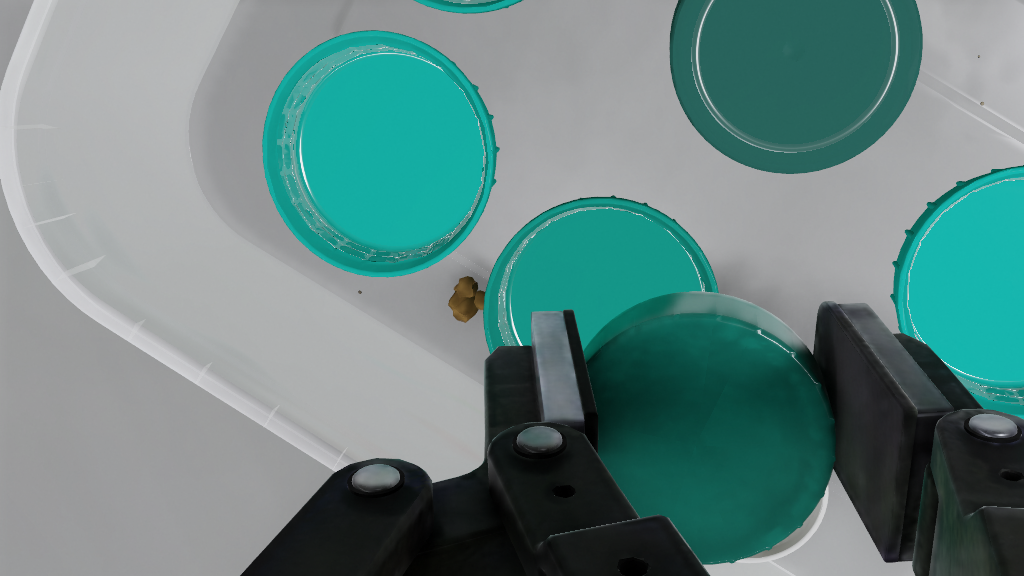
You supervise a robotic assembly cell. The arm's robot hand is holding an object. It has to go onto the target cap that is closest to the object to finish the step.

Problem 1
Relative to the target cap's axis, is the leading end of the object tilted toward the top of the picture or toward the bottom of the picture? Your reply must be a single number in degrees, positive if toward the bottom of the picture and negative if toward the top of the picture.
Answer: -5
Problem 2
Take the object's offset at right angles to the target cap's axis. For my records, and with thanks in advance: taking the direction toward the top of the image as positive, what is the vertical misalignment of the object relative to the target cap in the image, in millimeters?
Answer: -13 mm
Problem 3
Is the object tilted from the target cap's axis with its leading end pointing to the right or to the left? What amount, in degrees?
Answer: 0 degrees
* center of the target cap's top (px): [598, 316]
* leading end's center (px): [695, 418]
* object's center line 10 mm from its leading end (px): [695, 443]
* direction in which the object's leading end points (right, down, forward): [0.16, -0.27, 0.95]
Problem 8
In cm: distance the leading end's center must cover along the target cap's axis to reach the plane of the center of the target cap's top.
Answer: Can't tell exactly from nearly end-on: probably 0.9 to 2.9 cm. A side view would settle it.
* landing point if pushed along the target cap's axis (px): [695, 393]
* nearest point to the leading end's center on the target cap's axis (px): [591, 334]
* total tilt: 5 degrees
